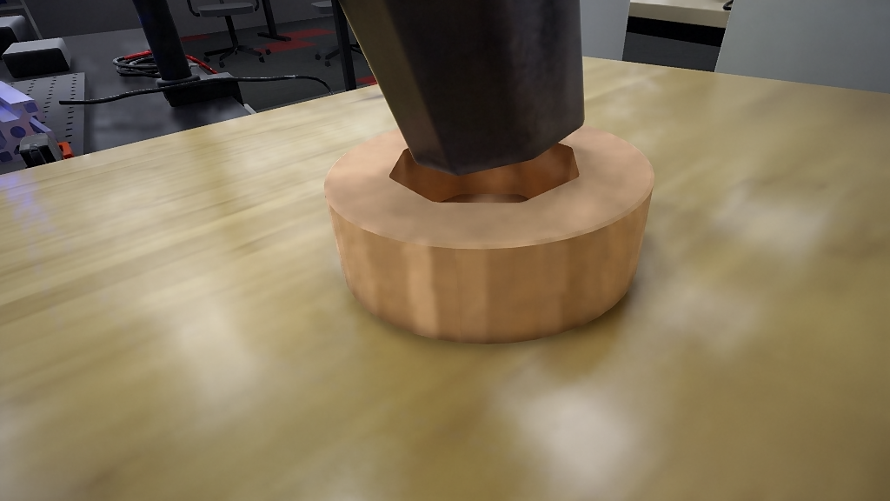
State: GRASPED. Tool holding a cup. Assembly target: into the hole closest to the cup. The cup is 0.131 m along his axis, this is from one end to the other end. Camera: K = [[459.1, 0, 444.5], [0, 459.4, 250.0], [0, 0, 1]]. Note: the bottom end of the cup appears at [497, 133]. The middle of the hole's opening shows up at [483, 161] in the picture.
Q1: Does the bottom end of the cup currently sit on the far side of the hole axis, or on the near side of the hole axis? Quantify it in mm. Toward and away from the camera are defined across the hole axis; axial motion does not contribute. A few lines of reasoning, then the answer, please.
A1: Lower end at [497, 133], hole at [483, 161]
Gap along the axis ≈ 7.8 mm
Pushed straight in, it lands at [497, 157]
Its miss has a component of 3.6 px to the far side
Scale that way ≈ 1.22 px/mm
Offset = 3.6 / 1.22 = 3.0 mm
=> 3.0 mm to the far side
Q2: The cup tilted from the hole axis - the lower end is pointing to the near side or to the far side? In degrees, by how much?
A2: 3 degrees to the far side
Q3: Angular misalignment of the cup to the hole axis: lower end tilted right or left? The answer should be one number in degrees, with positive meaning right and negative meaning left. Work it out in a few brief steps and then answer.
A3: Lower end at [497, 133]
30 mm back along its center line: [471, 30]
If it were straight, that would be at [497, 25]
The difference has a component of 25.7 px left
At about 3.72 px/mm, that's 25.7 / 3.72 = 6.9 mm
Its top leans asin(6.9 / 30) = 13° that way, so its lower end points right
=> 13
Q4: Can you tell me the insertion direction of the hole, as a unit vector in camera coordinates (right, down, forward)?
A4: [0.06, 0.84, 0.54]
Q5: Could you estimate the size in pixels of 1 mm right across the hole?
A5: 3.2
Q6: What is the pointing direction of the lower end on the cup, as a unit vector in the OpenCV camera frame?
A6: [0.29, 0.78, 0.55]
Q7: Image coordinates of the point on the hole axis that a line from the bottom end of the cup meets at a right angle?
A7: [483, 137]
